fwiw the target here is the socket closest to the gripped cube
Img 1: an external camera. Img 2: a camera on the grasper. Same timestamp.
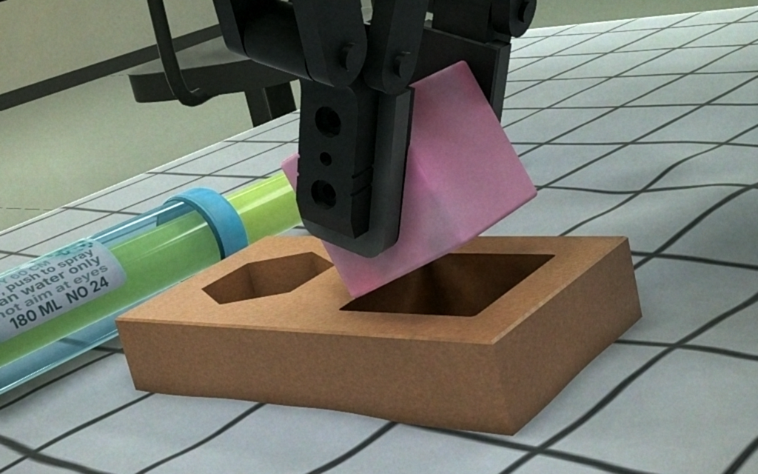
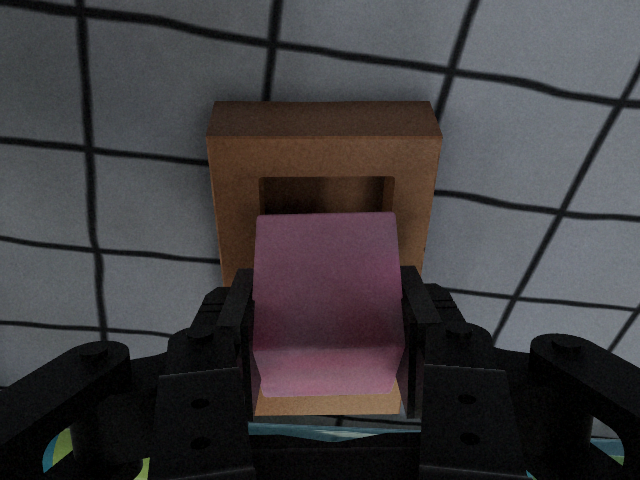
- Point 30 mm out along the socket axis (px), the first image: (419, 154)
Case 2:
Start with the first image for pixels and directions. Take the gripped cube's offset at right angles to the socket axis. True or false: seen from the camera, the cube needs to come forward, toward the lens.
False
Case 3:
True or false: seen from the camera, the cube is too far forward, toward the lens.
True
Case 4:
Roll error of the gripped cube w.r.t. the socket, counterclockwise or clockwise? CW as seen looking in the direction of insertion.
Counterclockwise
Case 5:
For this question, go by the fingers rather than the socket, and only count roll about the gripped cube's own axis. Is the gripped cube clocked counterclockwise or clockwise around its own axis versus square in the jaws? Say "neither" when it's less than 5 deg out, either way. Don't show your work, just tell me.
neither
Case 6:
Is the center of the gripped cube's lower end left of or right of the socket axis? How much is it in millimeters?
Right, 1 mm
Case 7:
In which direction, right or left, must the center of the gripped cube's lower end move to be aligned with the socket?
Left
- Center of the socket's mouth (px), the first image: (448, 282)
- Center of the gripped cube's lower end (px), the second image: (326, 247)
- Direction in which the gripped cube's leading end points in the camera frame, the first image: [0.49, 0.87, 0.03]
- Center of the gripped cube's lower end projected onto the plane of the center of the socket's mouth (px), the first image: (454, 282)
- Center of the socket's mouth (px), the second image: (325, 233)
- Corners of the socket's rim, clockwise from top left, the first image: (336, 310), (425, 252), (558, 254), (474, 317)
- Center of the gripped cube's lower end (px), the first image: (446, 247)
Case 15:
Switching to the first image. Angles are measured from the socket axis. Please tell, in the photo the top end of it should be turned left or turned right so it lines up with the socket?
right
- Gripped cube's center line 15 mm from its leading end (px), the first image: (413, 188)
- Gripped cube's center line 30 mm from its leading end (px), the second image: (328, 357)
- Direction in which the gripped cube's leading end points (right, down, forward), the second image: [-0.02, -0.86, 0.51]
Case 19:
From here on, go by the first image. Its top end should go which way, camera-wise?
Toward the camera.
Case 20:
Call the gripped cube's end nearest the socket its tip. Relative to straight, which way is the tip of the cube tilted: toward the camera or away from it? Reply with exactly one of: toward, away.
toward
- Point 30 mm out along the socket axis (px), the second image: (329, 311)
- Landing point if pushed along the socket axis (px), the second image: (325, 228)
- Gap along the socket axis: 8 mm
